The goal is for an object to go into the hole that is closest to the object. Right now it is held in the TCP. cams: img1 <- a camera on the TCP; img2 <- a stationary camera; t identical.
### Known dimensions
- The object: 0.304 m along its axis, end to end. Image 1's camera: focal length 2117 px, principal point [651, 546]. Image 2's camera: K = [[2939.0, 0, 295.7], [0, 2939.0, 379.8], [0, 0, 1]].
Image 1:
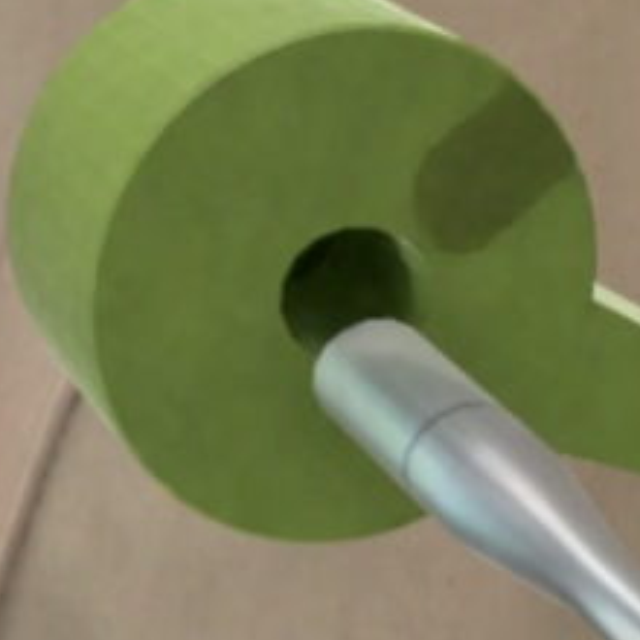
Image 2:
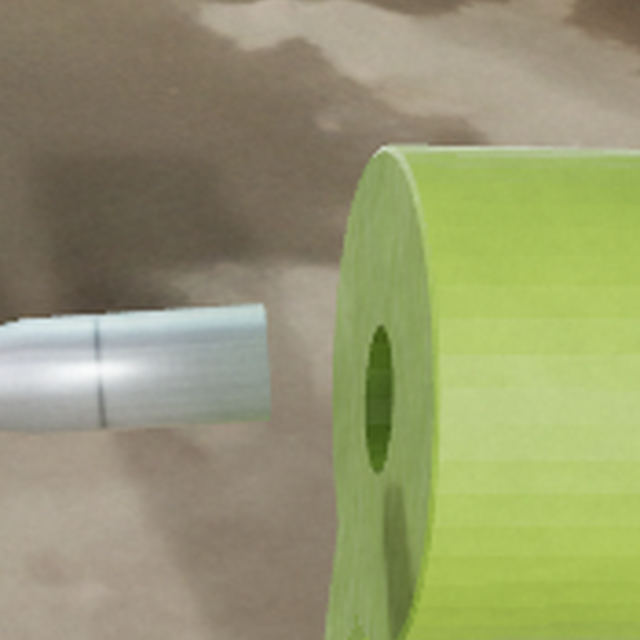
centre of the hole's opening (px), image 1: [358, 297]
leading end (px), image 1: [371, 371]
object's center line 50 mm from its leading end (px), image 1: [625, 600]
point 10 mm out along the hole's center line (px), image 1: [391, 324]
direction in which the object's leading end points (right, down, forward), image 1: [-0.58, -0.50, 0.65]
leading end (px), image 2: [268, 361]
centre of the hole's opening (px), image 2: [378, 399]
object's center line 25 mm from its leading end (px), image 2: [70, 379]
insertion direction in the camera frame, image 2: [0.98, 0.00, 0.18]
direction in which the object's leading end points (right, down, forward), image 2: [1.00, -0.09, 0.02]
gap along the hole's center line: 13.6 mm
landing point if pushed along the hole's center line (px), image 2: [374, 362]
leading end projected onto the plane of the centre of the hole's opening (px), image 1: [326, 332]
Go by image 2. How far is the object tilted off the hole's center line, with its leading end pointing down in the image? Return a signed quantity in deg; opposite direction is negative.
-5
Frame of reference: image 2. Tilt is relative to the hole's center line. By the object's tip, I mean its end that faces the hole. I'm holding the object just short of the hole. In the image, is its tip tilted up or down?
Up
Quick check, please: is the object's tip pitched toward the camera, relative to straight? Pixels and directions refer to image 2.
Yes
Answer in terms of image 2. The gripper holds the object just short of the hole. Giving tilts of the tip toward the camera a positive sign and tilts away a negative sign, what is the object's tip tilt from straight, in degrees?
+9°
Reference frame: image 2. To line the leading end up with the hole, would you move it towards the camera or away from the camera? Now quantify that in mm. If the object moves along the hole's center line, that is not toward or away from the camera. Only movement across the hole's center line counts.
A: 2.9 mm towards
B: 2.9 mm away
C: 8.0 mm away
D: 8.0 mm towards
A
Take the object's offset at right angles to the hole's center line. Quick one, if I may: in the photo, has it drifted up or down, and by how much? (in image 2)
Up, 4.7 mm
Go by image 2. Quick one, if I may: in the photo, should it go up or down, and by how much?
Down, 4.7 mm
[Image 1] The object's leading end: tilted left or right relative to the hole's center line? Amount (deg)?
left, 6 degrees
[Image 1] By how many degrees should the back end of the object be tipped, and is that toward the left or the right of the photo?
6°, toward the left.
